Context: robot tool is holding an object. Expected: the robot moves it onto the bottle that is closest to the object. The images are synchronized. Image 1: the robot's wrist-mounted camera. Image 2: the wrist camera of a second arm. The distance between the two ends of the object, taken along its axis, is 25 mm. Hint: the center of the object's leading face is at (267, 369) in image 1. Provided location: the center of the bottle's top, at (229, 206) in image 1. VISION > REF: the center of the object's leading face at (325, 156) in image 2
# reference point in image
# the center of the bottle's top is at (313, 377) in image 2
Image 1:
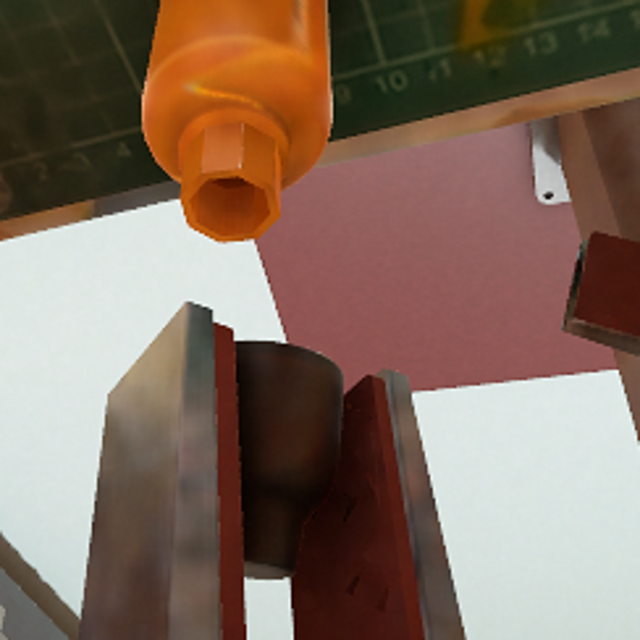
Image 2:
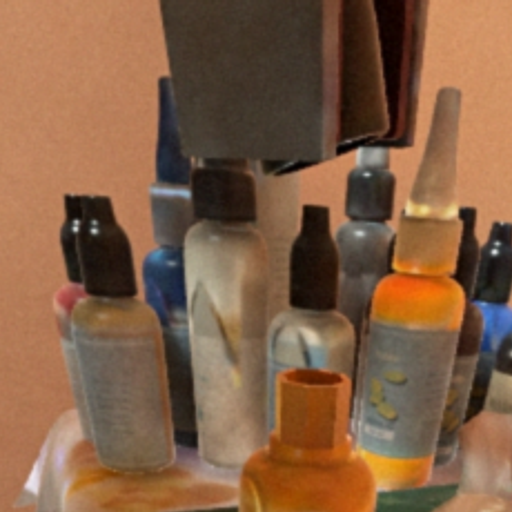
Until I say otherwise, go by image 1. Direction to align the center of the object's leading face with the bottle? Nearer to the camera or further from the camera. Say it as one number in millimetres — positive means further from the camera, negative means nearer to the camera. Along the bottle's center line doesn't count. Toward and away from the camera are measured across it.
-0.2

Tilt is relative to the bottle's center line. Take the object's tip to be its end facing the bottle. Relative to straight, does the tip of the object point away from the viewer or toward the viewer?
toward

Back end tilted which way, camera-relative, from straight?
Away from the camera.

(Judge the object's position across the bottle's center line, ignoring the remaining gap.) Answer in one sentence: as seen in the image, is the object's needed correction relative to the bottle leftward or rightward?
Its needed correction is leftward.

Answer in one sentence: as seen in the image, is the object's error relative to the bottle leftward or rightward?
Its error is rightward.

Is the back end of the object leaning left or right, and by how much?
Left, 3°
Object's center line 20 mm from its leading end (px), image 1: (252, 528)
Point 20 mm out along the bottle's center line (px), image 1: (222, 306)
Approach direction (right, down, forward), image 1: [0.07, -0.67, 0.74]
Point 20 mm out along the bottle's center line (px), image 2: (321, 243)
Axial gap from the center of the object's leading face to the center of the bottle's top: 30.2 mm
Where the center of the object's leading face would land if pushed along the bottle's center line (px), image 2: (313, 385)
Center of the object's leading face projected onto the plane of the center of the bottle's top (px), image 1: (271, 210)

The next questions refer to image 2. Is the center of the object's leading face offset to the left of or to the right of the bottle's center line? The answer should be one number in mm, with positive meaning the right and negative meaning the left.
-0.1

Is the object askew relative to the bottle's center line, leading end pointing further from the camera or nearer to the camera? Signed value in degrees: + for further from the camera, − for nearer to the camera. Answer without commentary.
-2

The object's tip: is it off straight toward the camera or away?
Toward, by 2°.
